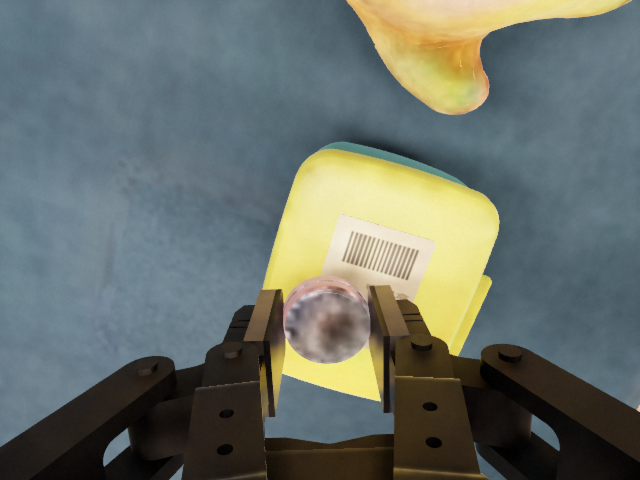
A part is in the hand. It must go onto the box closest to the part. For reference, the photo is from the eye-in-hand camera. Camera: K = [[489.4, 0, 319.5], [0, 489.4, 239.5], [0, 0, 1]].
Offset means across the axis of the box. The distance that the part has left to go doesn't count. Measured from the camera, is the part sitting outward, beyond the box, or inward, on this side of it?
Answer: Outward
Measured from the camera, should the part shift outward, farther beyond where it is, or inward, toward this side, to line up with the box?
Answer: Inward
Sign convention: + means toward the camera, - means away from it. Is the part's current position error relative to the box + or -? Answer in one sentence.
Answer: The error is -.
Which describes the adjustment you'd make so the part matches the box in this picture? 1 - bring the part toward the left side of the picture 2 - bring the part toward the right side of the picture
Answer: 2
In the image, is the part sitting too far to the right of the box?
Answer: No
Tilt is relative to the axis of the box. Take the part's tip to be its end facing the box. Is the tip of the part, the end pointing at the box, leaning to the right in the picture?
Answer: No
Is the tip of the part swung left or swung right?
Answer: It's swung left.
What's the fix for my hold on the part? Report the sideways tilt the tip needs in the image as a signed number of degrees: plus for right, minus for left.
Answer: 4°
